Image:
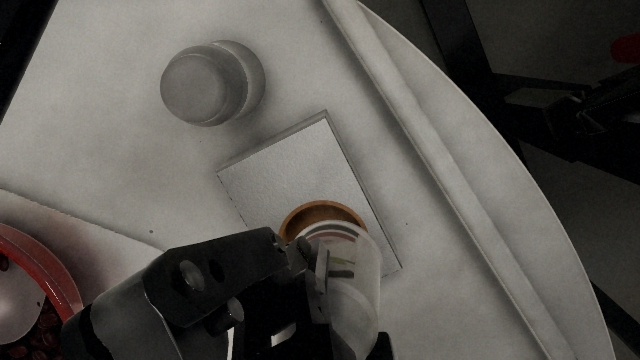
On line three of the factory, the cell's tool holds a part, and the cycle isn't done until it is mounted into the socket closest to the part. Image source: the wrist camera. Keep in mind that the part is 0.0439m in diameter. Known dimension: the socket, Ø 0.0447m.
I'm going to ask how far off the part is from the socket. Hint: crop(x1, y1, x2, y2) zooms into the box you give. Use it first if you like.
crop(260, 180, 440, 360)
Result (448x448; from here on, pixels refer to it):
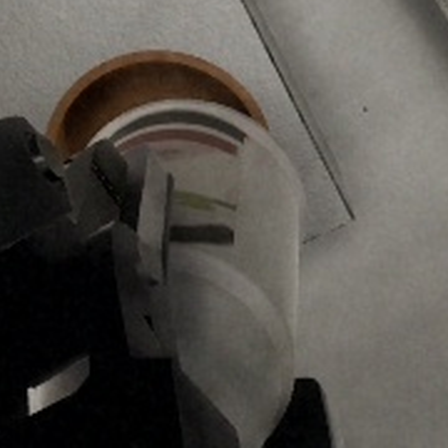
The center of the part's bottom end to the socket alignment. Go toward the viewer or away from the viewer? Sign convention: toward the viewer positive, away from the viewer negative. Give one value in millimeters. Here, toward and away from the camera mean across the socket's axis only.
-5.2
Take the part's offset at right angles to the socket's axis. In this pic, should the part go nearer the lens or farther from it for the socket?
Farther
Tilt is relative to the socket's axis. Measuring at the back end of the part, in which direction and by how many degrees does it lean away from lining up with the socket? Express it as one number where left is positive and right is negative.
+5°
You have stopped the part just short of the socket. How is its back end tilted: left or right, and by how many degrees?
Left, 5°
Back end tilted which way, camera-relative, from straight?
Away from the camera.
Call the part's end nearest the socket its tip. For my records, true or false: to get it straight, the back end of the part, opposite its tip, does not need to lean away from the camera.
True
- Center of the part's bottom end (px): [187, 207]
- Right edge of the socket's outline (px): [262, 163]
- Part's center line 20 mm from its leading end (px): [177, 260]
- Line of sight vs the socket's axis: 22 deg
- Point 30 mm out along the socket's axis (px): [154, 220]
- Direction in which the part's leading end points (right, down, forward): [0.11, -0.29, 0.95]
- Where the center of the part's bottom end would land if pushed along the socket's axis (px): [186, 138]
